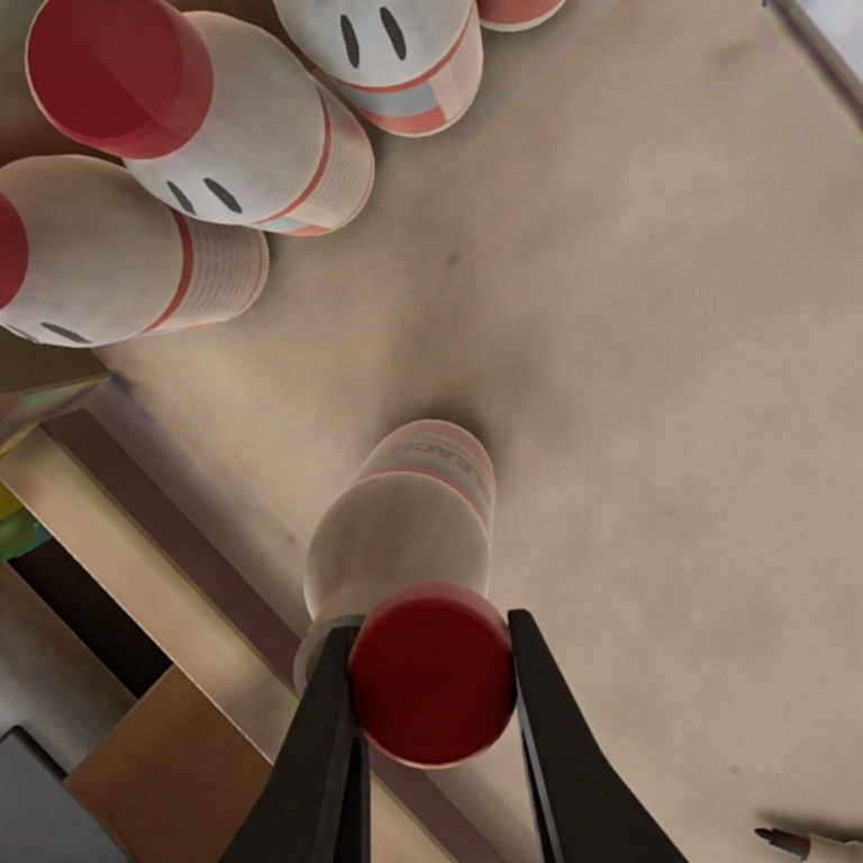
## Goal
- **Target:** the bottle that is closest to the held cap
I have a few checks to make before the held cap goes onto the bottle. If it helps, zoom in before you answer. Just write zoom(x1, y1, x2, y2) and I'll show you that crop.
zoom(230, 343, 750, 863)
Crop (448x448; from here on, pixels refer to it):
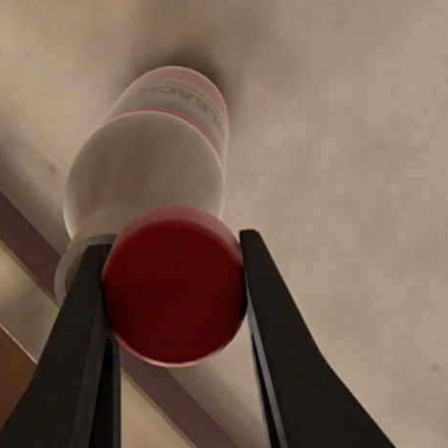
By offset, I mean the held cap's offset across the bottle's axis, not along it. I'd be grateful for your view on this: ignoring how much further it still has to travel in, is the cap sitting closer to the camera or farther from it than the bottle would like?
closer
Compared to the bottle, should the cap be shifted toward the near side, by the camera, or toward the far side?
Toward the far side, 8.5 mm.
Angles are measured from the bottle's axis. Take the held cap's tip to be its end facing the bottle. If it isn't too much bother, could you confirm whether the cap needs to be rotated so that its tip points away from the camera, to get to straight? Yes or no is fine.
No
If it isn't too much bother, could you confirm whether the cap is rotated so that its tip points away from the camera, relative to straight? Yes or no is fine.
Yes
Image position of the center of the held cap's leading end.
[176, 273]
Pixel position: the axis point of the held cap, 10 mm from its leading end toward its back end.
[174, 288]
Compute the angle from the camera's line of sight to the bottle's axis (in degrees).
26
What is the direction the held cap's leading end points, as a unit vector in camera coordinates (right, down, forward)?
[0.04, 0.00, 1.00]
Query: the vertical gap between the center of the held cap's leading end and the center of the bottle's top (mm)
4.5
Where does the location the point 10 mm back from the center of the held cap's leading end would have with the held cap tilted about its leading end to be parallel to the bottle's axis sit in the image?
[171, 297]
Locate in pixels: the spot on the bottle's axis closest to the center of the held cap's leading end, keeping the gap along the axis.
[105, 297]
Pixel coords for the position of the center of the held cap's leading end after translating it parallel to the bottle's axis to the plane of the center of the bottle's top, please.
[178, 263]
